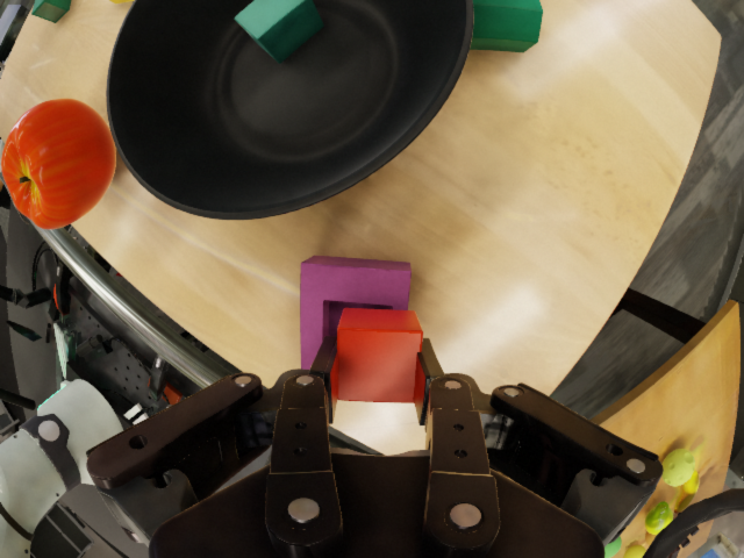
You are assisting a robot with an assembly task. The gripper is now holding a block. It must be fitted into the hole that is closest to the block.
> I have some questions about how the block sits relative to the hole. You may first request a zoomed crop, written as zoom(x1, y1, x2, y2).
zoom(280, 220, 500, 440)
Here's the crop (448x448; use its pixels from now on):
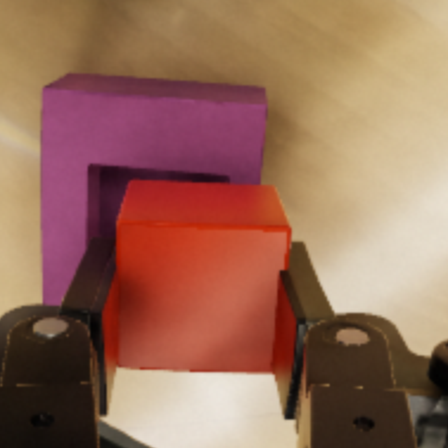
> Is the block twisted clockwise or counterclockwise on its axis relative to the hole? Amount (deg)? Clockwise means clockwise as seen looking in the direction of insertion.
1 degree counterclockwise
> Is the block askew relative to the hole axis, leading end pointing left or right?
Left
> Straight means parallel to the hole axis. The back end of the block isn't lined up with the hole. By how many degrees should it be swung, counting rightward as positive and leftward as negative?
-5°
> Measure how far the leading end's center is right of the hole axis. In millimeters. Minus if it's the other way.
11
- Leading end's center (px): (198, 249)
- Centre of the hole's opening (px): (154, 236)
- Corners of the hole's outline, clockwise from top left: (87, 162), (230, 175), (218, 304), (85, 290)
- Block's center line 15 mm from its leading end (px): (199, 277)
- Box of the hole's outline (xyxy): [85, 162, 230, 304]
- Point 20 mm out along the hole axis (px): (141, 271)
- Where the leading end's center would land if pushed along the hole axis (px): (201, 238)
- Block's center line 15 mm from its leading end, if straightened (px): (193, 277)
